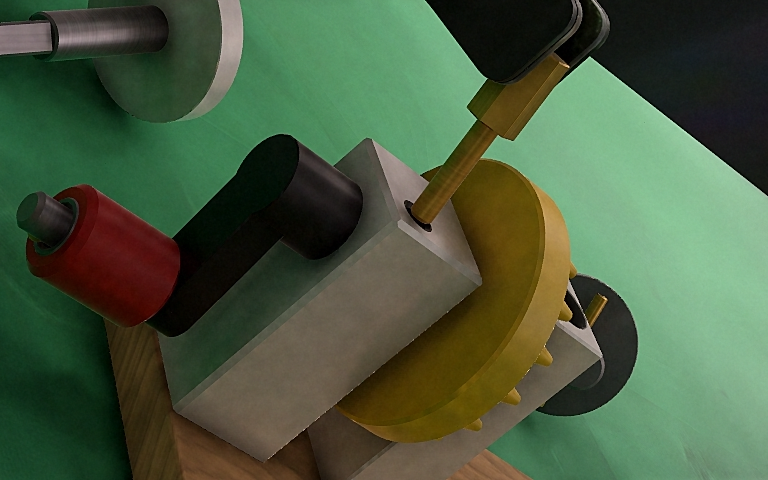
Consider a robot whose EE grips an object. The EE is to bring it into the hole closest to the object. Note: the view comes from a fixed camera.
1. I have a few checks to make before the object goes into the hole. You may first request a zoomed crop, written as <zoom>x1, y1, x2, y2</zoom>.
<zoom>340, 100, 550, 310</zoom>
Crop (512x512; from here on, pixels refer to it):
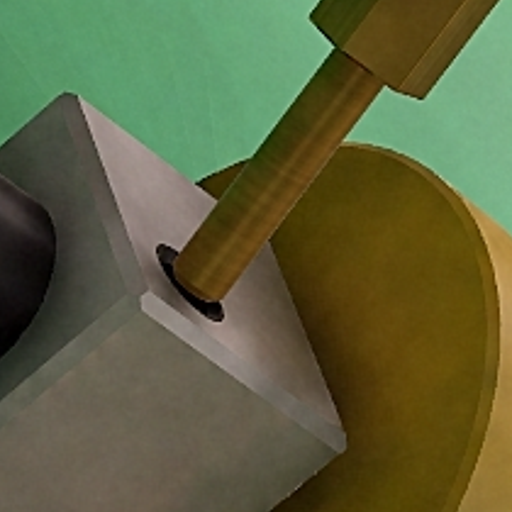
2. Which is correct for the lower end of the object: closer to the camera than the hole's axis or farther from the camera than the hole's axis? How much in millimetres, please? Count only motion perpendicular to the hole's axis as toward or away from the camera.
3.6 mm closer
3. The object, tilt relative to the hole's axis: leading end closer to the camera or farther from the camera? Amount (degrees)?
5 deg closer
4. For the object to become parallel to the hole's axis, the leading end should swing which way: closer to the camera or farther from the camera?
farther
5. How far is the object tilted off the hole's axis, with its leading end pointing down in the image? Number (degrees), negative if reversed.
13
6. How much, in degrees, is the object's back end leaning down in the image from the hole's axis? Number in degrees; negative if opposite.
-13
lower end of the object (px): [191, 288]
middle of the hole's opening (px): [190, 283]
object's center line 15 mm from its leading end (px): [304, 140]
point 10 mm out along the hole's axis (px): [281, 205]
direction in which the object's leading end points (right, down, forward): [-0.59, 0.78, 0.21]
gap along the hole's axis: 0.9 mm
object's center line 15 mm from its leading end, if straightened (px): [331, 171]
